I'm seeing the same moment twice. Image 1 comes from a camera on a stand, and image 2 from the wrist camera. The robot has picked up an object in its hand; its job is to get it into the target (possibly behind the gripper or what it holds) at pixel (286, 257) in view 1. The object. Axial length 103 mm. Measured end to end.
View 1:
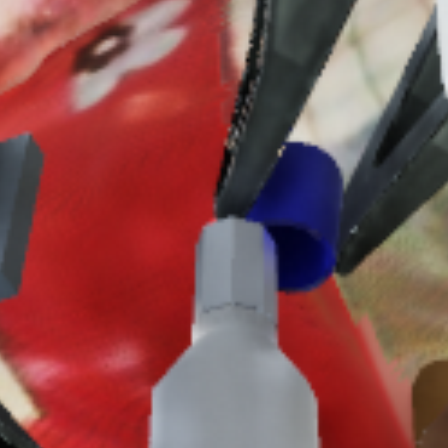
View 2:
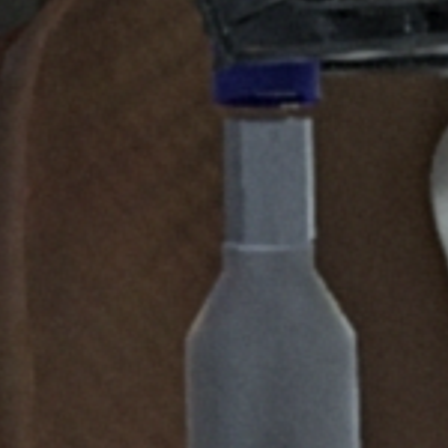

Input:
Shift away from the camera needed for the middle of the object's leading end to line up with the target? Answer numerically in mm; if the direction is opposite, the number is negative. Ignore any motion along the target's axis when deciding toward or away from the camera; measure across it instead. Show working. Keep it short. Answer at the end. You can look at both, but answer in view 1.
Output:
View 1: leading end at (236,245), target at (286,257)
View 2: leading end at (267,118), target at (266,100)
Let g be the gap along the axis, d the offset away from view 1's camera, and s the offset to the right in view 1
s ≈ -9.1 mm
In view 1 it looks -0.4 mm out along the axis: 0.69 g + 0.73 d + 0.03 s = -0.4
In view 2 it looks 2.8 mm out along the axis: 0.99 g + 0.05 d + 0.12 s = 2.8
Solving: g = 4.1 mm, d = -4.1 mm
Answer: +4.1
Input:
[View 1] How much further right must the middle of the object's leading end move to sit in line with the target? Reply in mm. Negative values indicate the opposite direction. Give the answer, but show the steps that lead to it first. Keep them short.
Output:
Leading end at (236,245), target at (286,257)
Gap along the axis ≈ 4.1 mm
Pushed straight in, it lands at (239,229)
Its miss has a component of 51.3 px left
Scale that way ≈ 5.62 px/mm
Offset = 51.3 / 5.62 = 9.1 mm
Answer: +9.1
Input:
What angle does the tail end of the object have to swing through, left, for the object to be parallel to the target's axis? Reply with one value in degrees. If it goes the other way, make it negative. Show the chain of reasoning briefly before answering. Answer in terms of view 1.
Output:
Leading end at (236,245)
30 mm back along its center line: (236,388)
If it were straight, that would be at (209,377)
The difference has a component of 28.6 px right
At about 6.42 px/mm, that's 28.6 / 6.42 = 4.5 mm
Its tail end leans asin(4.5 / 30) = 9° that way, so its leading end points left
Answer: +9
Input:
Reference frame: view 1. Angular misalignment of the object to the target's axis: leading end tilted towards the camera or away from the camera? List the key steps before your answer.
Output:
Leading end at (236,245)
30 mm back along its center line: (236,388)
If it were straight, that would be at (209,377)
The difference has a component of 7.7 px away from the camera
At about 3.96 px/mm, that's 7.7 / 3.96 = 1.9 mm
Its tail end leans asin(1.9 / 30) = 4° that way, so its leading end points towards the camera
Answer: Towards
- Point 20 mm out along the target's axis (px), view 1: (273,339)
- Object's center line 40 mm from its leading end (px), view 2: (274,385)
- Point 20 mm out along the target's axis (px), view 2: (269,225)
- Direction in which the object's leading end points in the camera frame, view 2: [-0.02, -0.99, 0.12]
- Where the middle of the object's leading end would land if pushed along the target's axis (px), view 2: (266,92)
